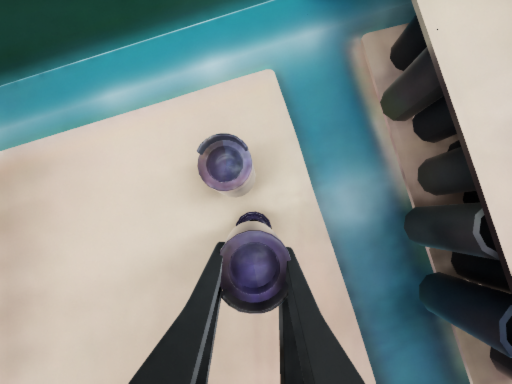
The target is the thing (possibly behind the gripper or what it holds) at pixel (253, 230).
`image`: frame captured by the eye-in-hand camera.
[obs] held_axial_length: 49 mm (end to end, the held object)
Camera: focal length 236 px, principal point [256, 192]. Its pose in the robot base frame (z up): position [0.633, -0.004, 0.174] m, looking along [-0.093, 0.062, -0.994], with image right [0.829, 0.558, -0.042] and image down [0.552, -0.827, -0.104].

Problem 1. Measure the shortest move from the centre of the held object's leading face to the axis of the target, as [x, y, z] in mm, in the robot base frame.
[-5.1, 6.7, 0.0]

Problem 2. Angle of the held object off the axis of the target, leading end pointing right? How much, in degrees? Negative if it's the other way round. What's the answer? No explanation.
-5

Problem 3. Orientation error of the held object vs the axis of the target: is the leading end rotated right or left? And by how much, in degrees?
5° left

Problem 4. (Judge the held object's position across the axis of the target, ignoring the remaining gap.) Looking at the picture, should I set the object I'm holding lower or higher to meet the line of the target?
higher

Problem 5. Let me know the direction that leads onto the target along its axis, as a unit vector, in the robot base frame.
[0.00, 0.00, -1.00]

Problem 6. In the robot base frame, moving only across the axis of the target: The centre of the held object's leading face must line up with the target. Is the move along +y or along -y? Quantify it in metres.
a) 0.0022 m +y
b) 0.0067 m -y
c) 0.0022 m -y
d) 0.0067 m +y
d

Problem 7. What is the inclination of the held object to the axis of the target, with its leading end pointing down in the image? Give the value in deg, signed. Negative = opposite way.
-4

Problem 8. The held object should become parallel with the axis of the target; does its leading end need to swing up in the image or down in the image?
down
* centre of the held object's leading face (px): [252, 247]
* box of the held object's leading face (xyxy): [225, 220, 278, 273]
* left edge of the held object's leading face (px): [225, 247]
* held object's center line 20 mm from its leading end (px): [252, 255]
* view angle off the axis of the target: 5°
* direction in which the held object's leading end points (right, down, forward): [-0.04, 0.03, 1.00]
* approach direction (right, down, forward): [0.04, 0.10, 0.99]

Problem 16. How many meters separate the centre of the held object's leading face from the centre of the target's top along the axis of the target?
Hard to tell from nearly end-on: roughly 0.0090 to 0.0250 m. A look from the side would settle it.
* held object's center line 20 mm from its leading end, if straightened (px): [249, 252]
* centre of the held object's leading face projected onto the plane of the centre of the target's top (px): [253, 243]
